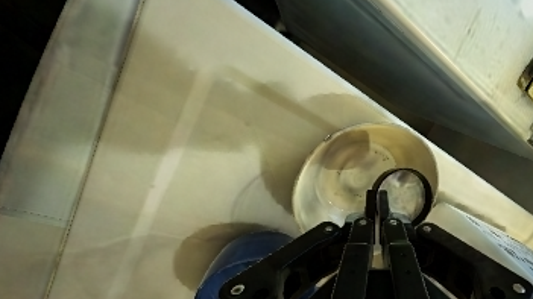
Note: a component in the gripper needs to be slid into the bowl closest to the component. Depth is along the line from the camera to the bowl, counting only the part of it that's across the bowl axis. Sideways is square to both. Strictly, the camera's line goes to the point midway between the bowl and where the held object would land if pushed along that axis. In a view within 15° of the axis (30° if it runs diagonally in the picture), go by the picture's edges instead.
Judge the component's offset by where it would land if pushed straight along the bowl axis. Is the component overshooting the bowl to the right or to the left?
right
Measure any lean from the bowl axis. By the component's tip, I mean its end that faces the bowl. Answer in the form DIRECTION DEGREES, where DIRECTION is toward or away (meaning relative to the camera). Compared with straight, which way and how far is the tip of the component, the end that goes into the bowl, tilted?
away 16
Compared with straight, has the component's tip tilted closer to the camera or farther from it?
Farther from the camera.
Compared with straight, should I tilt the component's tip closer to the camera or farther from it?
Closer to the camera.
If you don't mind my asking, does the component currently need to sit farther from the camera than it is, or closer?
farther
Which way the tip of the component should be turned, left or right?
It should be turned to the right.
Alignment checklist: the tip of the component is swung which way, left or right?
left
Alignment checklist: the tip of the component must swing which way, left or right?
right
